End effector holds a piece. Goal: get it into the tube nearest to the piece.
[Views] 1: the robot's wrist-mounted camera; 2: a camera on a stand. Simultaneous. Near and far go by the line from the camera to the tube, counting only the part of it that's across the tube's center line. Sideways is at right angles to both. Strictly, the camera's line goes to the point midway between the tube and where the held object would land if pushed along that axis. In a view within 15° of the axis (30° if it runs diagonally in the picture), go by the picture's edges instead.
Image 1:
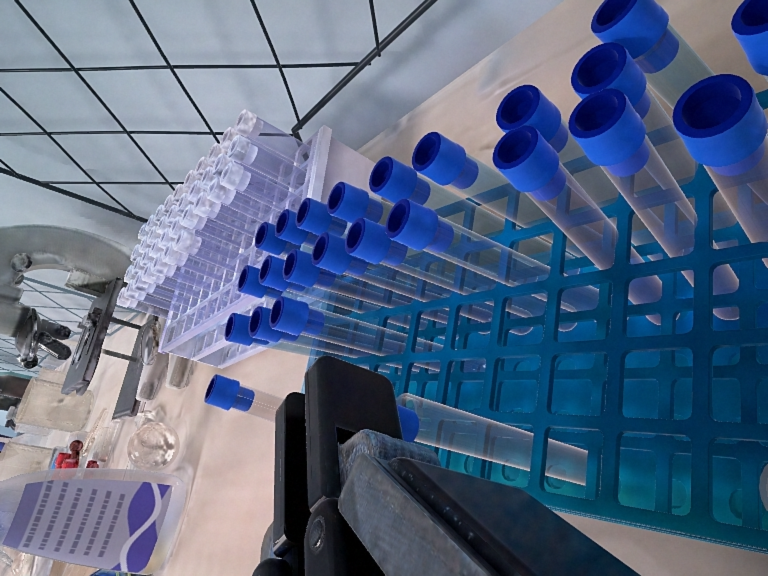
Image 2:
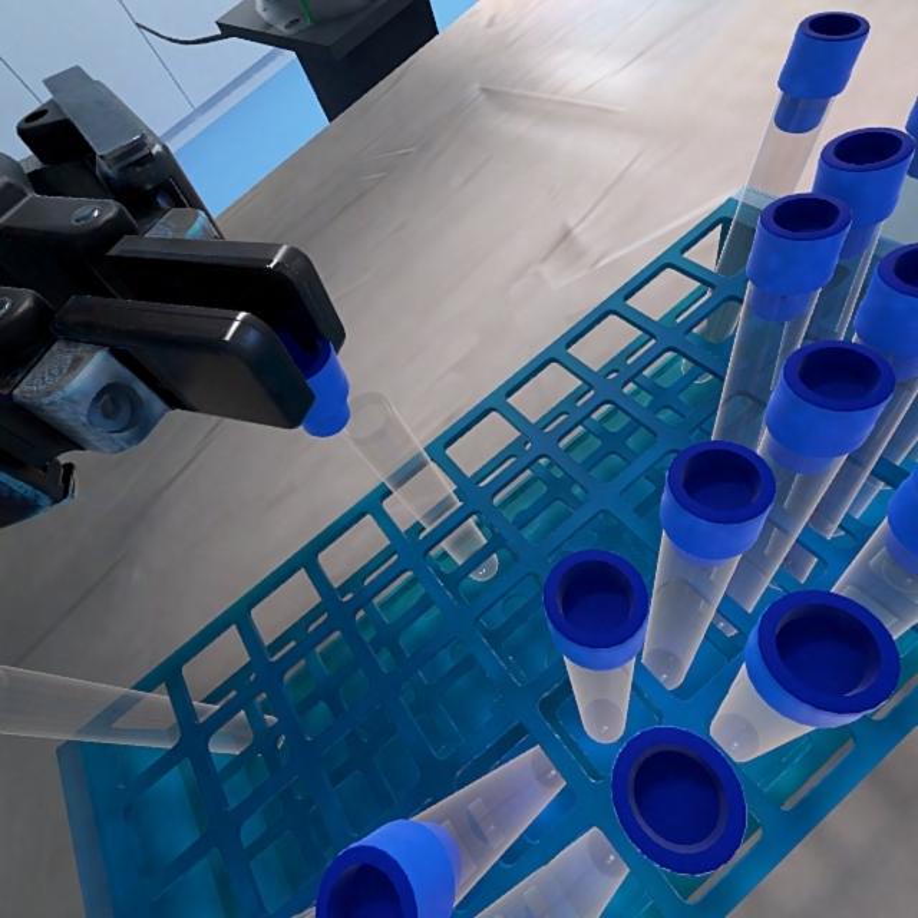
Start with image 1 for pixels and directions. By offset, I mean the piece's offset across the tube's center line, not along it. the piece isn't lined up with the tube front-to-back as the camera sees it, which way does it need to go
back, away from the camera
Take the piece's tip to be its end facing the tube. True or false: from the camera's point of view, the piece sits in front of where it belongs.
True
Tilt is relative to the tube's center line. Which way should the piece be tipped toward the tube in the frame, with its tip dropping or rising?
rising
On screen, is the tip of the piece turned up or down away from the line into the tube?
down
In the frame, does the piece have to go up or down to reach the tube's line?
It has to go up in the frame.
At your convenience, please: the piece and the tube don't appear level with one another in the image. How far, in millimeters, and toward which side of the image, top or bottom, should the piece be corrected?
Toward the top, 3.4 mm
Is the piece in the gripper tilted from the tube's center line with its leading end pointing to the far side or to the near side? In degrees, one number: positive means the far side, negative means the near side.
-10
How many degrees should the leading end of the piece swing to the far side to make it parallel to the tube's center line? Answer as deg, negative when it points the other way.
+10
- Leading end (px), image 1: [409, 430]
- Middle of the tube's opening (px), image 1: [402, 414]
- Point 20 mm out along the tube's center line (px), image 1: [343, 397]
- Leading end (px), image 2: [327, 418]
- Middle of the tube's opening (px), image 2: [364, 416]
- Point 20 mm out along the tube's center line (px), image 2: [312, 352]
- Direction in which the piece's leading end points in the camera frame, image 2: [0.09, 0.51, 0.85]
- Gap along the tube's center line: 1.7 mm
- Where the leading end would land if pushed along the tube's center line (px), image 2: [331, 423]
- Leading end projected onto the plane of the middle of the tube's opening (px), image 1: [414, 431]
